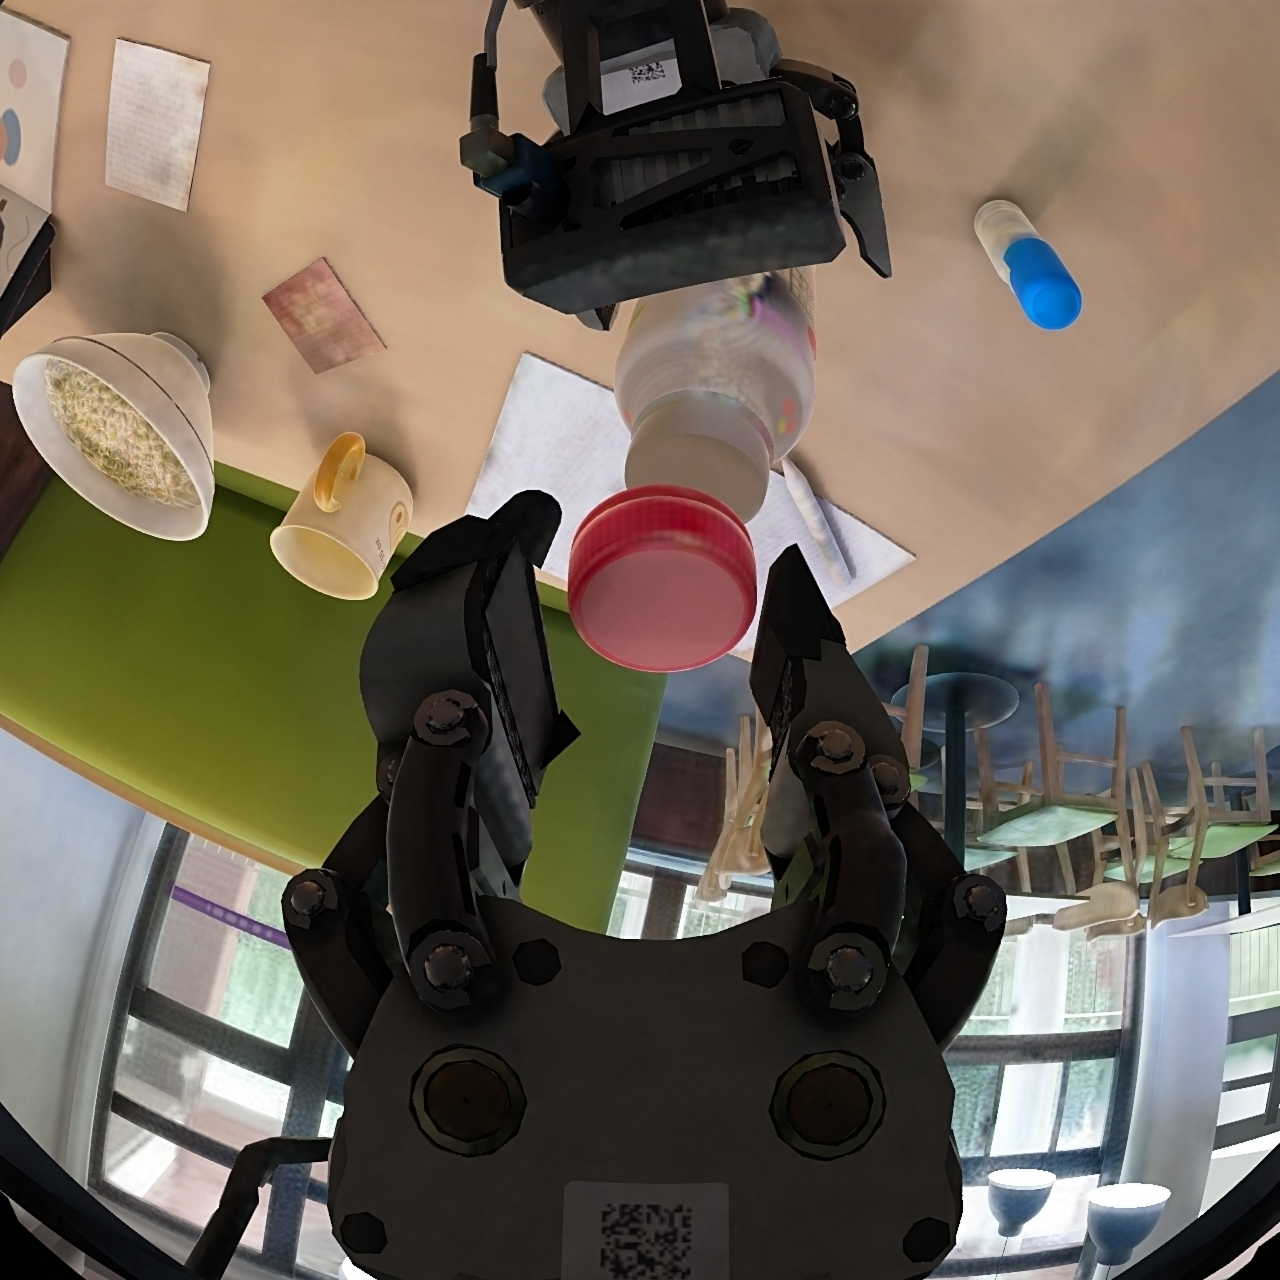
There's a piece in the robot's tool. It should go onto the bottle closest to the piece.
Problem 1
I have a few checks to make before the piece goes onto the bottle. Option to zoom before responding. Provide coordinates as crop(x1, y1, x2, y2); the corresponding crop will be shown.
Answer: crop(430, 280, 860, 710)
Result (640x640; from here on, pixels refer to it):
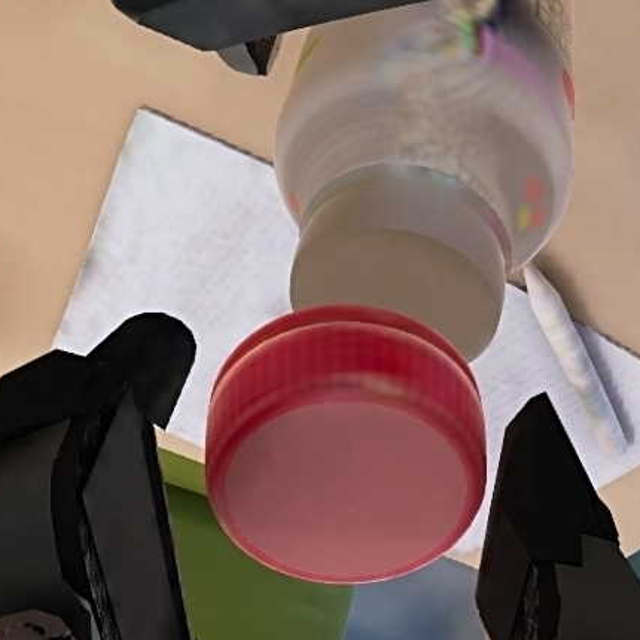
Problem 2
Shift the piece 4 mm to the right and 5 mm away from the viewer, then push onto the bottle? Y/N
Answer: No. Swing the piece's tail end 8° to the left and 15° away from the viewer, pivoting on its leading end. Then make that move, and guide it straight on.
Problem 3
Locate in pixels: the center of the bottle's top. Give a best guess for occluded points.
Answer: (393, 309)
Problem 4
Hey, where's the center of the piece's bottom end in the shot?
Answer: (345, 417)
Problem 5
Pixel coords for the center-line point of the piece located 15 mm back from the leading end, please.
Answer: (345, 484)
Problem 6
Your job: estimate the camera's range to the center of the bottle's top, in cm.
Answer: 16.7 cm
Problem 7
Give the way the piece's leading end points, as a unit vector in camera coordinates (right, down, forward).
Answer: [0.02, -0.72, 0.69]
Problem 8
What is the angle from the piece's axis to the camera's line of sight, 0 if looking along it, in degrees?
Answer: 39°
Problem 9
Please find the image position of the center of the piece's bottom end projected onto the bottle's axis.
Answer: (365, 441)
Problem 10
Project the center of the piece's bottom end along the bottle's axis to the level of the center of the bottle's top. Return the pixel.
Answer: (375, 284)
